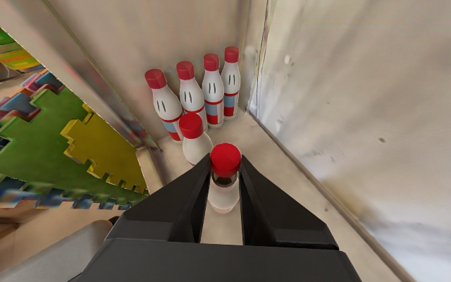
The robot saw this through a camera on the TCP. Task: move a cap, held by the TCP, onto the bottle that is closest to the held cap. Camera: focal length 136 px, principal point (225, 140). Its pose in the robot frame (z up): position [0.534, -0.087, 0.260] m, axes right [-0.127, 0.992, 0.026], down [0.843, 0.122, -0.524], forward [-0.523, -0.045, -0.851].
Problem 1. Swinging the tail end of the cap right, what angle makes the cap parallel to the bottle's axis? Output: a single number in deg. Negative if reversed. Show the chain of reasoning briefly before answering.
Leading end at (225, 162)
10 mm back along its center line: (225, 158)
If it were straight, that would be at (225, 157)
The difference has a component of 0.0 px right
At about 1.28 px/mm, that's 0.0 / 1.28 = 0.0 mm
Its tail end leans asin(0.0 / 10) = 0° that way
So: 0
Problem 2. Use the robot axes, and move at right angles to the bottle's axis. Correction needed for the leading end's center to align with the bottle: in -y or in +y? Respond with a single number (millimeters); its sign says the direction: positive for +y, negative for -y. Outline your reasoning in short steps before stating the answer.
Move right ≈ -0.2 mm, along [-0.07, 1.00, 0.00]
Move away from the camera ≈ -9.4 mm, along [-1.00, -0.07, 0.00]
y: -0.2 × 1.0 + -9.4 × -0.07 = 0.5 mm
So: +0.5
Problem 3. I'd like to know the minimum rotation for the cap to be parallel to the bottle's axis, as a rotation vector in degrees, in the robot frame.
[0, -1, 0]
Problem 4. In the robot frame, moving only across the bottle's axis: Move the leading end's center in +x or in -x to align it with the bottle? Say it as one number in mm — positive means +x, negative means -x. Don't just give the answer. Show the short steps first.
Move right ≈ -0.2 mm, along [-0.07, 1.00, 0.00]
Move away from the camera ≈ -9.4 mm, along [-1.00, -0.07, 0.00]
x: -0.2 × -0.07 + -9.4 × -1.0 = 9.4 mm
So: +9.4
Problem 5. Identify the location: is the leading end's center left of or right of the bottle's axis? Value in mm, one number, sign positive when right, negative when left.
+0.2
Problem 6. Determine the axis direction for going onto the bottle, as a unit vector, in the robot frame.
[0.00, 0.00, -1.00]
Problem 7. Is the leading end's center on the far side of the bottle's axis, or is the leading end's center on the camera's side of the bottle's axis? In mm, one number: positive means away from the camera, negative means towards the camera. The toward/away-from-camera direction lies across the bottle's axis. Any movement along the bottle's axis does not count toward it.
+9.4
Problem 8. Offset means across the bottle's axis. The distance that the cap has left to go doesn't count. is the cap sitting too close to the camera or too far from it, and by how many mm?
too far from the camera, 9.4 mm
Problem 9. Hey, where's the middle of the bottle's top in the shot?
(224, 174)
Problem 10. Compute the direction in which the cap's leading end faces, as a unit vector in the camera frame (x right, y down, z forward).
[-0.03, 0.51, 0.86]
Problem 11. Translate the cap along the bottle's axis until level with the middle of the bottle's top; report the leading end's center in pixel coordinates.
(225, 163)
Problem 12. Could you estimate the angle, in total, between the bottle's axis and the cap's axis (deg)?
1
